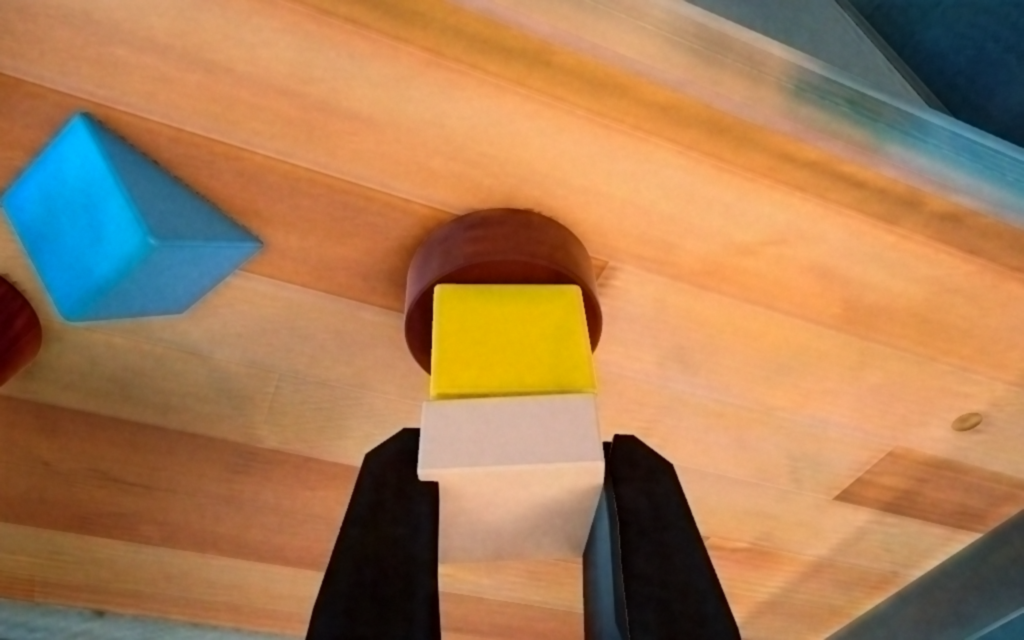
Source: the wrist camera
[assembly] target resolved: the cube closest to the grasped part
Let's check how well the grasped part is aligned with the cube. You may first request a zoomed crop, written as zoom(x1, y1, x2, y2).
zoom(350, 290, 700, 640)
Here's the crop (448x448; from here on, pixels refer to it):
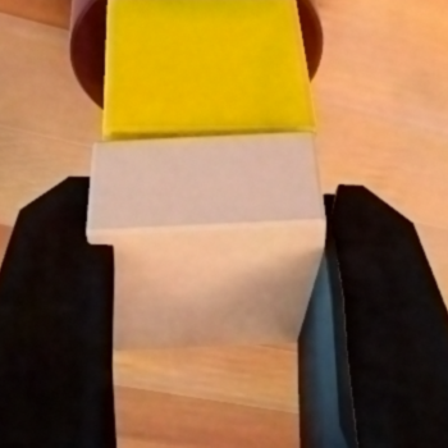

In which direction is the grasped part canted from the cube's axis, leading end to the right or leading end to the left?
Right

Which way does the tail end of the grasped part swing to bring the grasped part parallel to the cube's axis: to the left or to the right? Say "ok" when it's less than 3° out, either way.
ok

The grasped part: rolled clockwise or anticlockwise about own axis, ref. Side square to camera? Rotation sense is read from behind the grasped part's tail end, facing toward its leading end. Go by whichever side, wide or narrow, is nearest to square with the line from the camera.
Anticlockwise

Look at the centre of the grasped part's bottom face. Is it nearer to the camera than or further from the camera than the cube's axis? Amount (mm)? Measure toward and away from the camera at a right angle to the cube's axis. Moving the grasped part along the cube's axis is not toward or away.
2 mm nearer

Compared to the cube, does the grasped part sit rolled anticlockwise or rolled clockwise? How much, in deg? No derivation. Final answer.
6° anticlockwise

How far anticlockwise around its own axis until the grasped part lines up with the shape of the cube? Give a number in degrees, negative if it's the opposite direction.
-6

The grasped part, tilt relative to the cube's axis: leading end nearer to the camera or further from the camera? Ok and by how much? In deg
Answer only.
1° nearer

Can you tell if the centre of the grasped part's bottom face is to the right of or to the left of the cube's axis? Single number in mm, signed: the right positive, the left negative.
0

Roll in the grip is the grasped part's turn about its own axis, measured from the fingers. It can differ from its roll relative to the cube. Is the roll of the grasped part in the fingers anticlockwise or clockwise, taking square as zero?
Anticlockwise

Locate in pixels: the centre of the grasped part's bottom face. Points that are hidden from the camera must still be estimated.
(208, 201)

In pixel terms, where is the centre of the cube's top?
(206, 199)

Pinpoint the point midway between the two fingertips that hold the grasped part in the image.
(209, 222)

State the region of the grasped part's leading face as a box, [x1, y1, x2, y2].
[92, 128, 315, 263]

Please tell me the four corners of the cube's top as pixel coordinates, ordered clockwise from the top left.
(101, 132), (321, 131), (296, 256), (105, 259)

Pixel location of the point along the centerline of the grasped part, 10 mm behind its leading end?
(210, 264)

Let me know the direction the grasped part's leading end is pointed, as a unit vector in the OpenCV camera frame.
[-0.02, -0.70, 0.71]

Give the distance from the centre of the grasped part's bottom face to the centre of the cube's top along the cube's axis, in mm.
2

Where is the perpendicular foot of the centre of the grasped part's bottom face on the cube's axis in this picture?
(207, 209)

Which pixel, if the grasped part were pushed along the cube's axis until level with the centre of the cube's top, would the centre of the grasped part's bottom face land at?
(208, 190)
